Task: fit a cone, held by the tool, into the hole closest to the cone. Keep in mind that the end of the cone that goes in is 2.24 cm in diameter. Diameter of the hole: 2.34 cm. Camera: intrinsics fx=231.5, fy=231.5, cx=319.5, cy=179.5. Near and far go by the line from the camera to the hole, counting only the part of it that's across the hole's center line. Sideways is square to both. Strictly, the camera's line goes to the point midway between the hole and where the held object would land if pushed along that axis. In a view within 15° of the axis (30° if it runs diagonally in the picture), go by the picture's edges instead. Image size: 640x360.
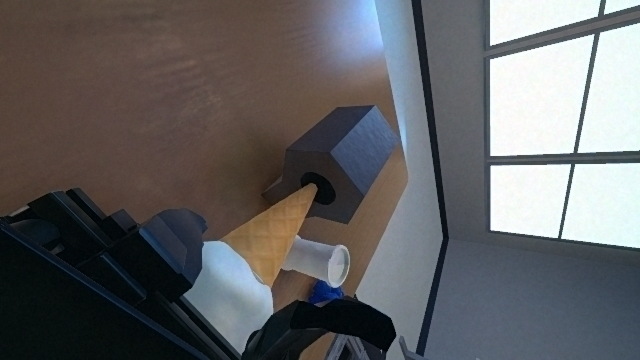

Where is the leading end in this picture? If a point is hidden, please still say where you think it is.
(314,185)

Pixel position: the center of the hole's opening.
(317,189)

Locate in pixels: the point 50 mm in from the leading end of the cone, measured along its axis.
(247,261)

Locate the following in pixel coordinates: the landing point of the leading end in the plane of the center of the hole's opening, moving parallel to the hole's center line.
(318,181)

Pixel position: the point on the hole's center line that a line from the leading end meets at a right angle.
(314,193)

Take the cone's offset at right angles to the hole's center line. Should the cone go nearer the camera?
No

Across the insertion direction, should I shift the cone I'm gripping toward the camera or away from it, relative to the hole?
I should shift it away from the camera.

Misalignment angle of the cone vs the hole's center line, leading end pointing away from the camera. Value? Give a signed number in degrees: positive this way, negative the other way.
-4

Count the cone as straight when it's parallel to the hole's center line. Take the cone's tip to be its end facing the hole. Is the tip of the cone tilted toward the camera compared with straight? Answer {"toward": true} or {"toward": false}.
{"toward": true}
